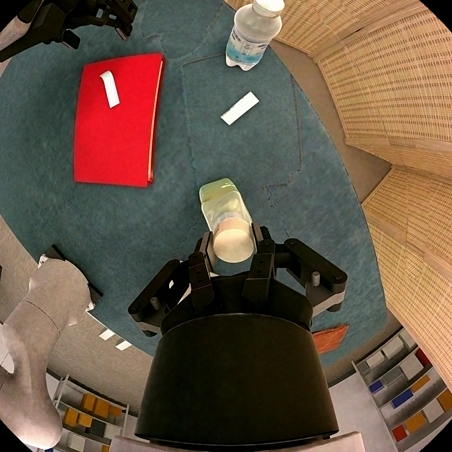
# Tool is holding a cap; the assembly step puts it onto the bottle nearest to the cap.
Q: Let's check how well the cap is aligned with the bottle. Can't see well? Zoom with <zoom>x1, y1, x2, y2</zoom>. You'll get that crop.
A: <zoom>170, 180, 270, 280</zoom>
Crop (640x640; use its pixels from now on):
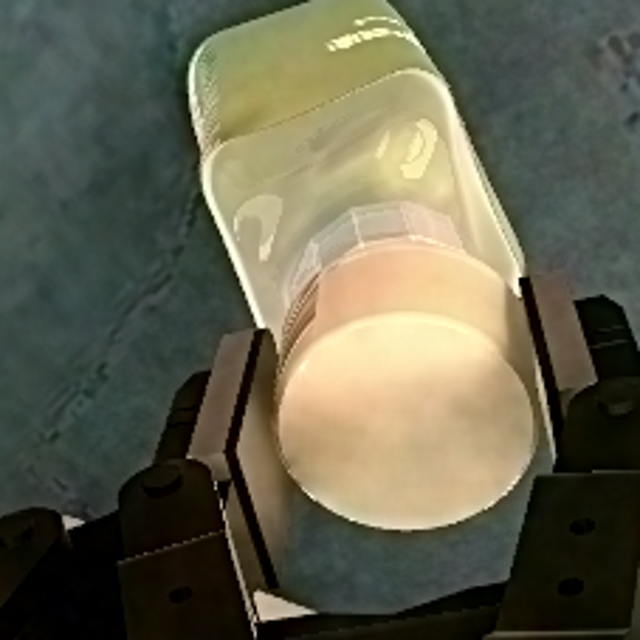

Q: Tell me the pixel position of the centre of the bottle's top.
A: [400, 333]

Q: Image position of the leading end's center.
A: [407, 354]

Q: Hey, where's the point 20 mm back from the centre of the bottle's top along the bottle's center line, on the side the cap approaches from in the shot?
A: [416, 392]

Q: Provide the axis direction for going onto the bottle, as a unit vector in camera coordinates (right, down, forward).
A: [-0.09, -0.39, 0.92]

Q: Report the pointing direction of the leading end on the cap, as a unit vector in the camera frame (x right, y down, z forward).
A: [0.04, -0.49, 0.87]

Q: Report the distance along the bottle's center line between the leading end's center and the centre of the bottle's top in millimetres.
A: 7.0 mm

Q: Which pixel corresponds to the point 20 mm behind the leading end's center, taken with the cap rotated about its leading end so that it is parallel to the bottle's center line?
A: [424, 416]

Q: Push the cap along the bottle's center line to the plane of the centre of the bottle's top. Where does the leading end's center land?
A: [401, 335]

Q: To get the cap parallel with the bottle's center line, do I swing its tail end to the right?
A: Yes

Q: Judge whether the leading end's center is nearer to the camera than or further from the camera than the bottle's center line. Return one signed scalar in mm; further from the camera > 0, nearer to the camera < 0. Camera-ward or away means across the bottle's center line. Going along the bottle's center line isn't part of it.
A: 0.3

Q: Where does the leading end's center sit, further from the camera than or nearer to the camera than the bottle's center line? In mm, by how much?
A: Further, 0.3 mm

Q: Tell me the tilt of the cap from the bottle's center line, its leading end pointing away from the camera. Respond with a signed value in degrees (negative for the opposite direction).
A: -5

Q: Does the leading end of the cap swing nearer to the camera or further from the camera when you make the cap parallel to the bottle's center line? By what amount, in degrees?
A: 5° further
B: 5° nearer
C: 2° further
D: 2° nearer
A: A

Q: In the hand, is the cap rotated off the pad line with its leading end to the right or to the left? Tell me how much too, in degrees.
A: Right, 2°
